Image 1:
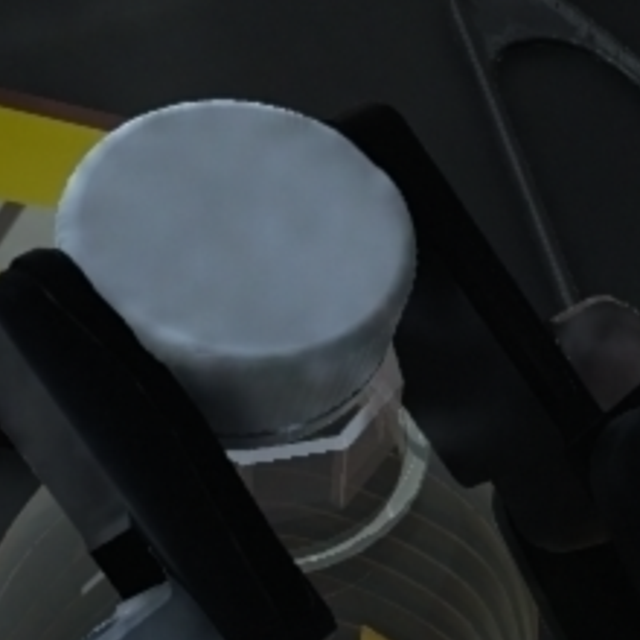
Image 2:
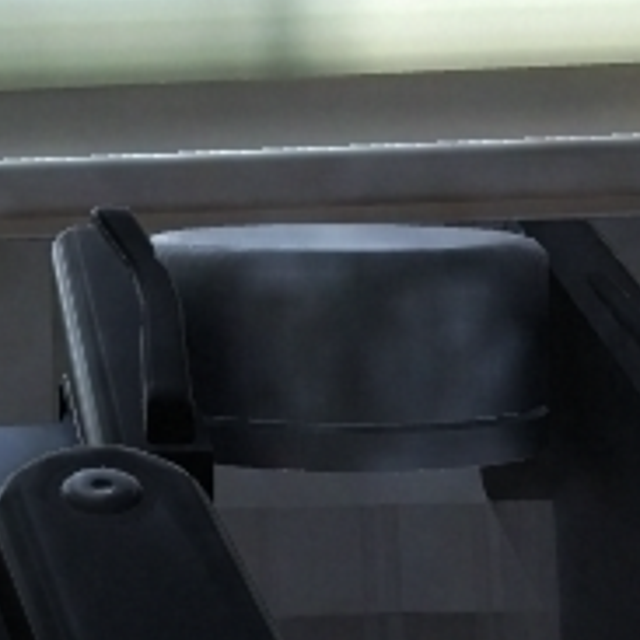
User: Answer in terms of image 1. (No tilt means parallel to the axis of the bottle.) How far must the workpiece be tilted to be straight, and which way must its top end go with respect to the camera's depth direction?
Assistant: 8 degrees, top end away from the camera
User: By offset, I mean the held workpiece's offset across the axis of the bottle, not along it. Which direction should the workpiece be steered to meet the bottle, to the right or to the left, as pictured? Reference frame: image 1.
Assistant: It should be steered to the right.
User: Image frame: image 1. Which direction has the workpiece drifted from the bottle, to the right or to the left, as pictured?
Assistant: It has drifted to the left.
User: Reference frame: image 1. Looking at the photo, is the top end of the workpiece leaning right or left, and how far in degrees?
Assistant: Right, 7°
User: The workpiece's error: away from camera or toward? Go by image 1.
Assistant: Away from the camera.
